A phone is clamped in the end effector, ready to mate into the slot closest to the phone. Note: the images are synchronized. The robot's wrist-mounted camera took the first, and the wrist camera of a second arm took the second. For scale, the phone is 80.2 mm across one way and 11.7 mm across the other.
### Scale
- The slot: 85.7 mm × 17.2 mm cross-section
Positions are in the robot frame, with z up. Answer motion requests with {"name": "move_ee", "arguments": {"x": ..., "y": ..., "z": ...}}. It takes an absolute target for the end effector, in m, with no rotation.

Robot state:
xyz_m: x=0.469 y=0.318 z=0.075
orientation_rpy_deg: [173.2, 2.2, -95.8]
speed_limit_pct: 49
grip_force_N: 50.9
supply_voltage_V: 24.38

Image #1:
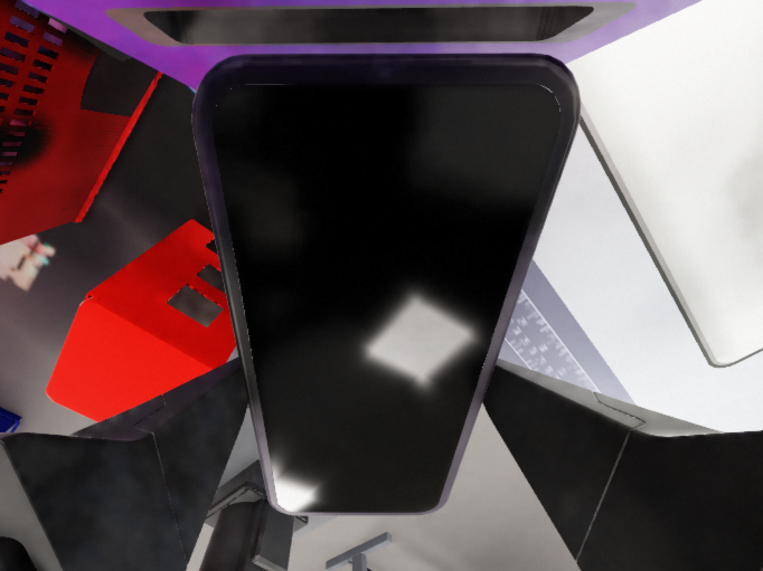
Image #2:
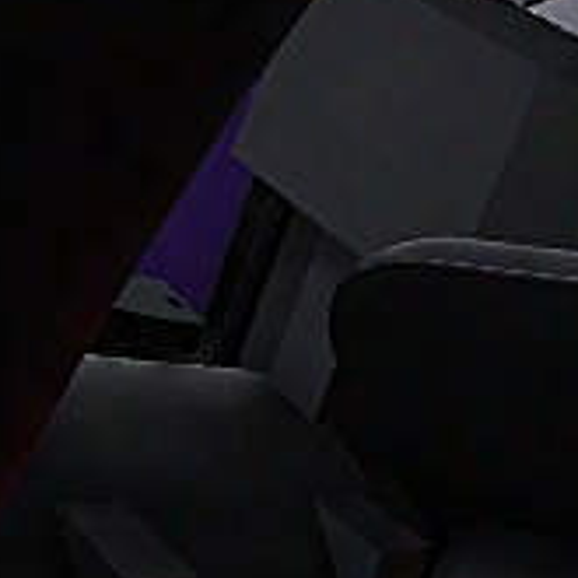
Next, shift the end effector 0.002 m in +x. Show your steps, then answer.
Now at x=0.469 y=0.318 z=0.075
Move by x=0.002 y=0.000 z=0.000
x: 0.469 + 0.002 = 0.471
y: 0.318 + 0.000 = 0.318
z: 0.075 + 0.000 = 0.075
So: {"name": "move_ee", "arguments": {"x": 0.471, "y": 0.318, "z": 0.075}}
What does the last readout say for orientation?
[173.2, 2.2, -95.8]
